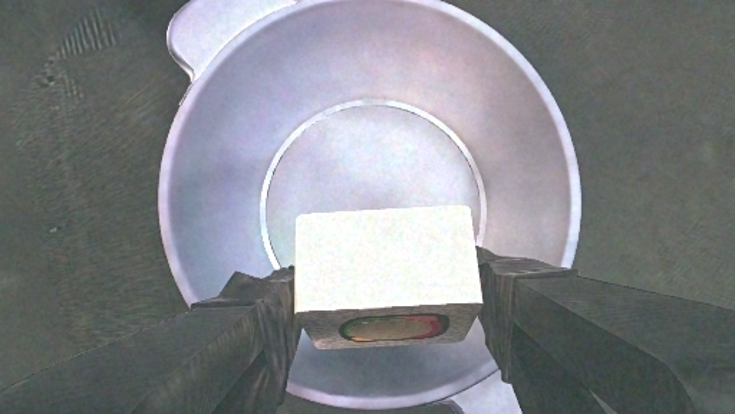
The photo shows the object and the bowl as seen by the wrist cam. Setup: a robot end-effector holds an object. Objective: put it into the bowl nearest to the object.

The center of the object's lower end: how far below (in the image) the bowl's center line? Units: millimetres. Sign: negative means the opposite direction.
32
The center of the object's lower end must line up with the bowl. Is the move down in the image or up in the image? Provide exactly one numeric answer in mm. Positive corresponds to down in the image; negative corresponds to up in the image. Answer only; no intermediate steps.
-32
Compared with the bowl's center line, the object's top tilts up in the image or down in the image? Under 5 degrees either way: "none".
Up
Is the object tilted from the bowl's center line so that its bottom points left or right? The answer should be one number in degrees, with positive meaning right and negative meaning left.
1
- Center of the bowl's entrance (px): [368, 190]
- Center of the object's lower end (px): [387, 305]
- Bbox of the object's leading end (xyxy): [317, 263, 462, 350]
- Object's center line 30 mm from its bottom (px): [386, 267]
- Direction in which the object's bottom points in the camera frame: [0.04, 0.44, 0.90]
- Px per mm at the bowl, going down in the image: 3.5
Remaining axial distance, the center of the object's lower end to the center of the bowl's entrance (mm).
Unclear when looking along the axis: probably 0 to 9 mm. A look from the side would help.
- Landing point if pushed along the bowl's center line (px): [387, 304]
